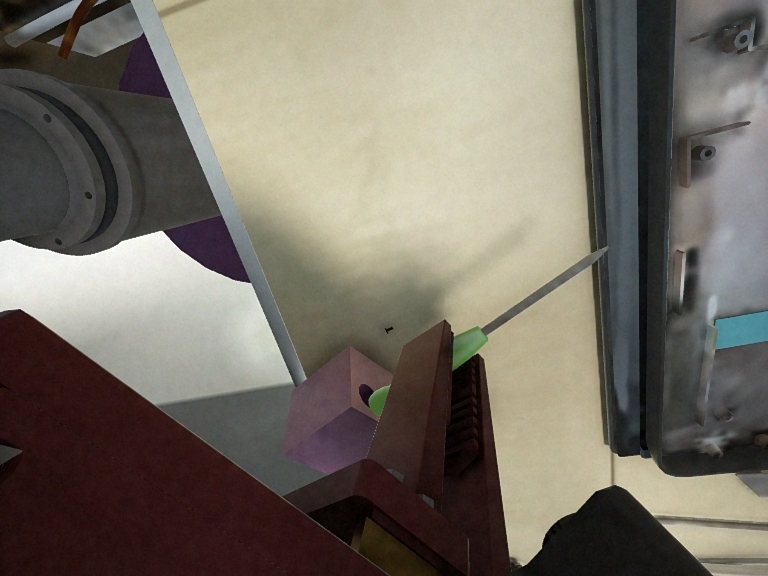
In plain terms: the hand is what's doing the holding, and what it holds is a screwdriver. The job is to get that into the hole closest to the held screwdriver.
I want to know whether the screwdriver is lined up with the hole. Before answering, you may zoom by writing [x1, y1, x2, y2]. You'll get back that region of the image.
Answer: [310, 360, 410, 460]
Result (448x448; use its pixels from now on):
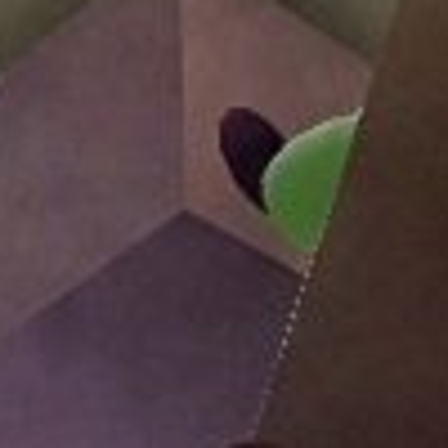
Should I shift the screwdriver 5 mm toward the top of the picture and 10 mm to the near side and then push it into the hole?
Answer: No. That move goes the wrong way. Move the screwdriver 5 mm toward the top of the picture and 10 mm to the far side. Then slide it straight in.
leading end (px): (291, 208)
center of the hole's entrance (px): (262, 162)
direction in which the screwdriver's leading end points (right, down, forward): [-0.73, 0.61, 0.33]
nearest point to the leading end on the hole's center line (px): (303, 133)
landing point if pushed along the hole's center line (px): (247, 238)
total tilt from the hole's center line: 0°
